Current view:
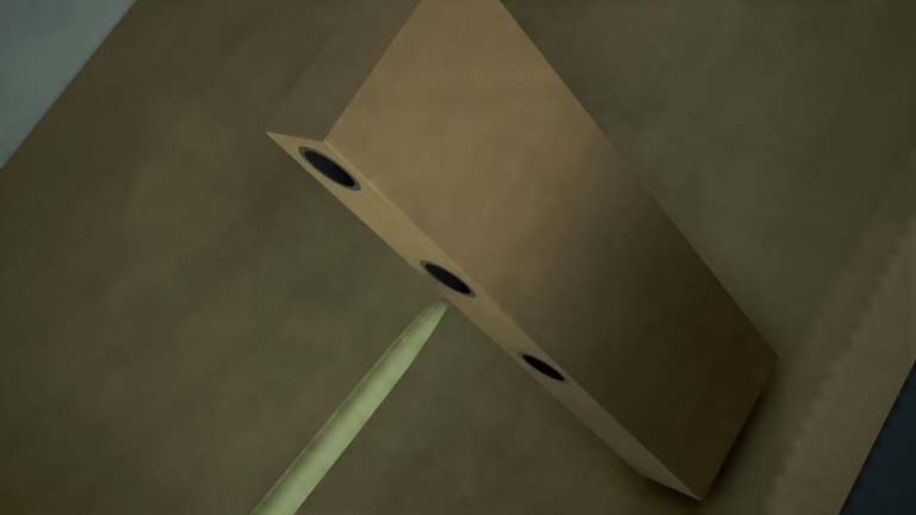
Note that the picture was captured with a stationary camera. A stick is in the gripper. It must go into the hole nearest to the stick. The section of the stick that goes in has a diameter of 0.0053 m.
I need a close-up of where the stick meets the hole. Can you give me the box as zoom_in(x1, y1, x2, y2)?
zoom_in(330, 220, 540, 430)
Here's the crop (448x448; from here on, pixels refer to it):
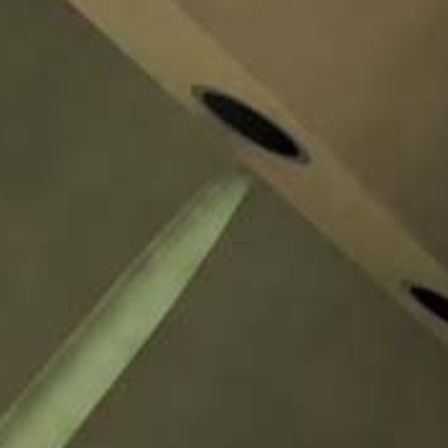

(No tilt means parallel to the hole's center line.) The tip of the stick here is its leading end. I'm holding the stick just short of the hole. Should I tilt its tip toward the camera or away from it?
Toward the camera.

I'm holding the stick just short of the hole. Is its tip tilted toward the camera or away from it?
Away from the camera.

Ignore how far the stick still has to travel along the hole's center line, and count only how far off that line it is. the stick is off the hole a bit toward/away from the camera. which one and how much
away, 2.0 mm

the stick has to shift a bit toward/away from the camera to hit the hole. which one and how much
toward, 2.0 mm

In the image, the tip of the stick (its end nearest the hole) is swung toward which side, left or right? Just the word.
right

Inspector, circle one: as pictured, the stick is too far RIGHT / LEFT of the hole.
Right

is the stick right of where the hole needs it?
yes
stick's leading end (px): (243, 169)
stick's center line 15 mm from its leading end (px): (150, 284)
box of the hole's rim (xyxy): [202, 92, 299, 156]
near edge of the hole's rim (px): (257, 113)
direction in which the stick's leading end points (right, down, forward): [0.55, -0.66, 0.51]
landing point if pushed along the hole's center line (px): (262, 138)
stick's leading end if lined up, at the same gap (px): (230, 156)
